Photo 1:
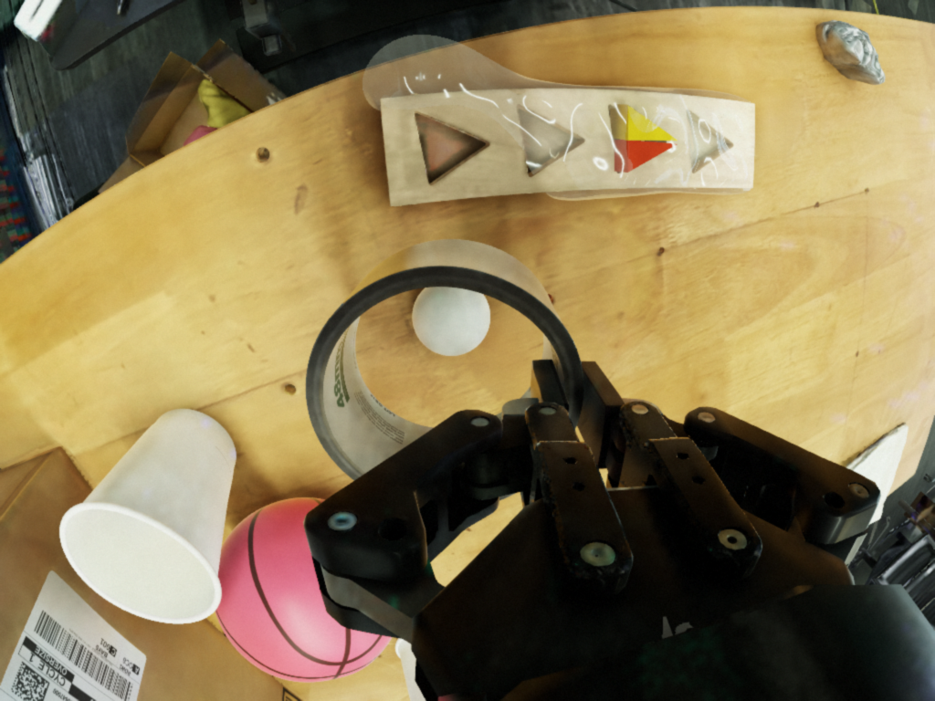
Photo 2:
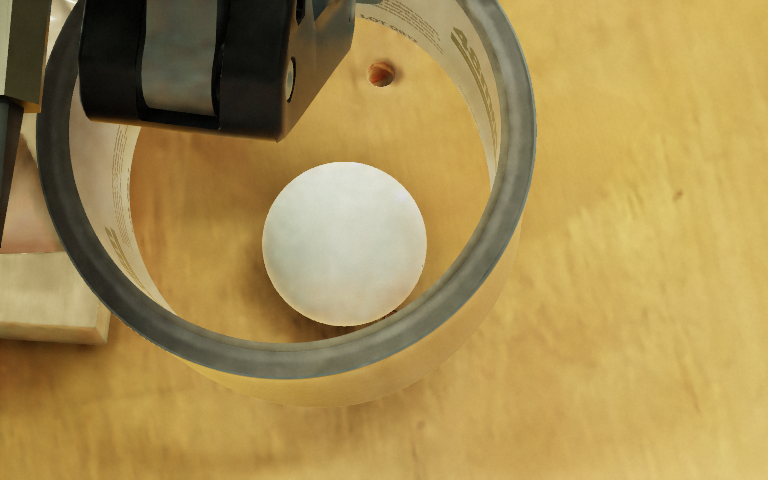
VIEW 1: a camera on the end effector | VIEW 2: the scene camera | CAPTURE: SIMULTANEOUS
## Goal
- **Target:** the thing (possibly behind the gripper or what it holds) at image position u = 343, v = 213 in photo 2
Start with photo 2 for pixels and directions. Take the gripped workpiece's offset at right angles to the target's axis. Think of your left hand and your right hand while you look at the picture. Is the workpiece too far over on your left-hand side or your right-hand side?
It's too far over on the left-hand side.
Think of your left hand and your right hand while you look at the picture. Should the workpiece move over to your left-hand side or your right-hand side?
It should move over to the right-hand side.
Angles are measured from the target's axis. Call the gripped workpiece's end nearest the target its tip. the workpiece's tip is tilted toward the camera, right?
no
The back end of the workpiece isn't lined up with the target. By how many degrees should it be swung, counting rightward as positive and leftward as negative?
+5°
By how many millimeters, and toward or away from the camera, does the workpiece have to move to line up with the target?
6.7 mm away from the camera.
